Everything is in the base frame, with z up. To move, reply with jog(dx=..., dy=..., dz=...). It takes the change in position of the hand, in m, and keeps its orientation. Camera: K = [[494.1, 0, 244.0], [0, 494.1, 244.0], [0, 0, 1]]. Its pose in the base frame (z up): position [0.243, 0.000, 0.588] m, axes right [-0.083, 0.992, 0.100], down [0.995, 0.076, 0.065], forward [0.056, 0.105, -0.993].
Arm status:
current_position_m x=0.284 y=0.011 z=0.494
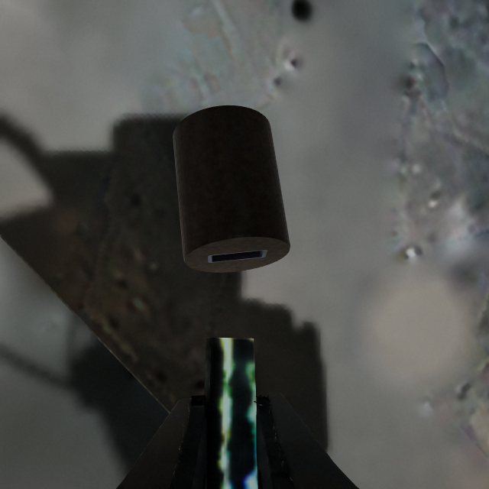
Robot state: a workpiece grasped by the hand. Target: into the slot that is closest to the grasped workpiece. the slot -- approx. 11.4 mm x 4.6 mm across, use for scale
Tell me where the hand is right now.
x=0.284 y=0.011 z=0.494
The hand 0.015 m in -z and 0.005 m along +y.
jog(dx=0.000, dy=0.005, dz=-0.015)
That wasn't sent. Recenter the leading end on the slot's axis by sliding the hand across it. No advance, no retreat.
jog(dx=-0.001, dy=0.004, dz=0.000)
